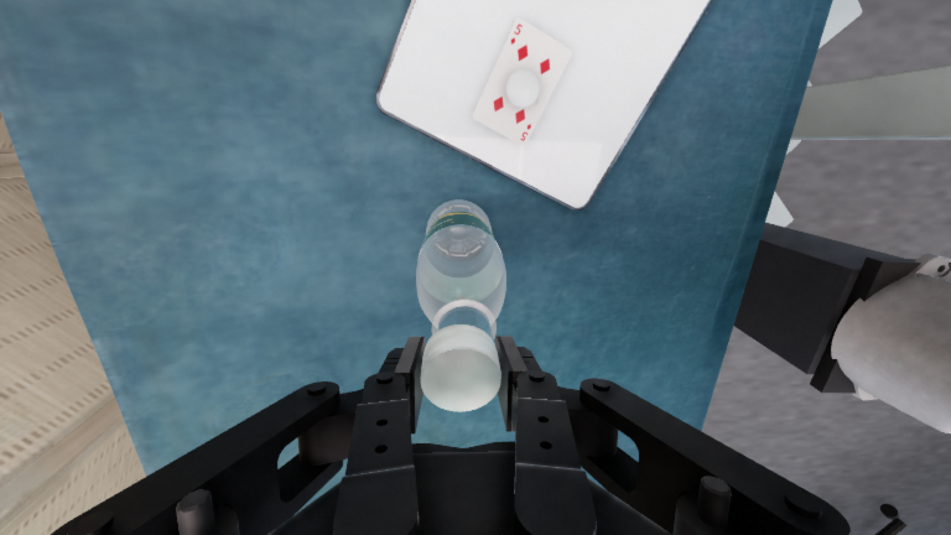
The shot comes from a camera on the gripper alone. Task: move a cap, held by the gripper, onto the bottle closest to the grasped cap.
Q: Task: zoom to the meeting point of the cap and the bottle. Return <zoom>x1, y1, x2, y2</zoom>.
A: <zoom>410, 300, 550, 440</zoom>
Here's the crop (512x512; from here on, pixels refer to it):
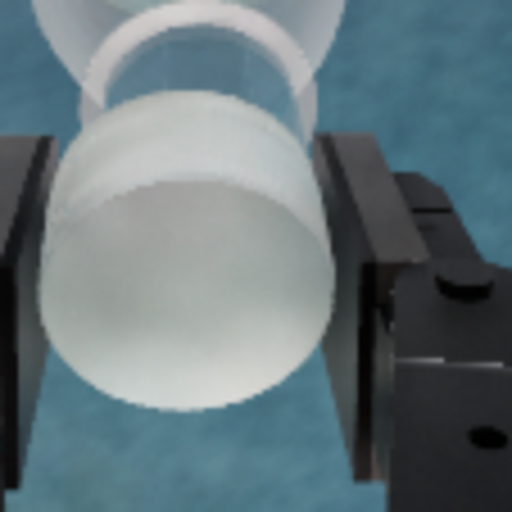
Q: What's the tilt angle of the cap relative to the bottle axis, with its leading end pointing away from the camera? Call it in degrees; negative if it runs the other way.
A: -4
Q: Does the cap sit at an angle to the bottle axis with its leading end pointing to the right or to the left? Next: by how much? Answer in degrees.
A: 0°
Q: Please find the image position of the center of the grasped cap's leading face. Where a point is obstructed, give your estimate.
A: (184, 201)
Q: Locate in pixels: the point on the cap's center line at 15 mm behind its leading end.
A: (187, 291)
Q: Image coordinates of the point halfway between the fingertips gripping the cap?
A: (185, 234)
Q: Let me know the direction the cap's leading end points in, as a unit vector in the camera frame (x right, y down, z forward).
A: [-0.06, -0.40, 0.91]
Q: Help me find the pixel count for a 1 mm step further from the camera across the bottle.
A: 7.3
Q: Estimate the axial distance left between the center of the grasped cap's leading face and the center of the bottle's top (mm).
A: 4 mm
